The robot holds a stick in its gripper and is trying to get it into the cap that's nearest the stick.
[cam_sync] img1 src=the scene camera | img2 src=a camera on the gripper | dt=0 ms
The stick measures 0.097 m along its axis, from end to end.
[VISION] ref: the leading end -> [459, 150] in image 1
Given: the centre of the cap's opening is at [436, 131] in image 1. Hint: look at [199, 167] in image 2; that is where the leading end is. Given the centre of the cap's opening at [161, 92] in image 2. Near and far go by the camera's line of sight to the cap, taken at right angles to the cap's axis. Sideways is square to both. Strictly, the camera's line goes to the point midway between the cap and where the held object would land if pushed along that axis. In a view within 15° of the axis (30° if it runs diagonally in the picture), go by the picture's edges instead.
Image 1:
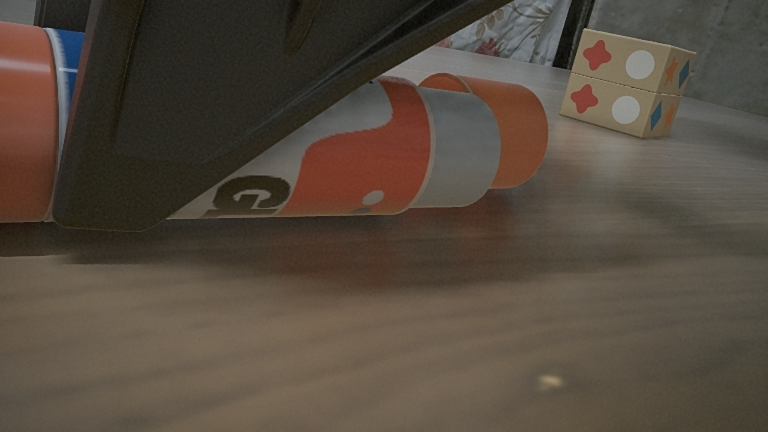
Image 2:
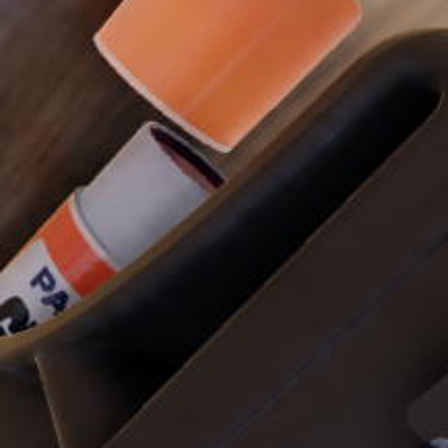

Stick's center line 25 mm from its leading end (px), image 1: [362, 144]
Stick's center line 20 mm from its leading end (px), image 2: [123, 243]
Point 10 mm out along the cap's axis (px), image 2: [119, 139]
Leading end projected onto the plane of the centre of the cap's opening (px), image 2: [227, 139]
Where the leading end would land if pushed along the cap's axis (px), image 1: [481, 151]

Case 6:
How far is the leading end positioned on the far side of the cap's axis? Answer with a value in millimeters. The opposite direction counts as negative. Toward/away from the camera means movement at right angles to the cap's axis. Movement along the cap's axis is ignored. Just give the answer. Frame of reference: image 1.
-15.5

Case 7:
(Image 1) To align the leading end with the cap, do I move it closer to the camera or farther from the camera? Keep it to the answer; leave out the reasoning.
Farther

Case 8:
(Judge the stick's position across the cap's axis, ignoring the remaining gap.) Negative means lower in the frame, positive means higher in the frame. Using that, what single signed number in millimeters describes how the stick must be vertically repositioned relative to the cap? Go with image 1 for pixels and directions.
+3.9 mm

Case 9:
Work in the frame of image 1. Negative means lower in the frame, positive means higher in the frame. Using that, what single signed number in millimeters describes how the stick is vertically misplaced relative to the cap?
-3.9 mm

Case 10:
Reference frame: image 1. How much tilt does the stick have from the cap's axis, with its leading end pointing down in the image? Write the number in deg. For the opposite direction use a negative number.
0

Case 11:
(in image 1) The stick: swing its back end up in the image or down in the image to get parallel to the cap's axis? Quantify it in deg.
0°

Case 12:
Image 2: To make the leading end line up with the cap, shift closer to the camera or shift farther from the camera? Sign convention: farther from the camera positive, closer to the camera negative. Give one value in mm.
-9.5
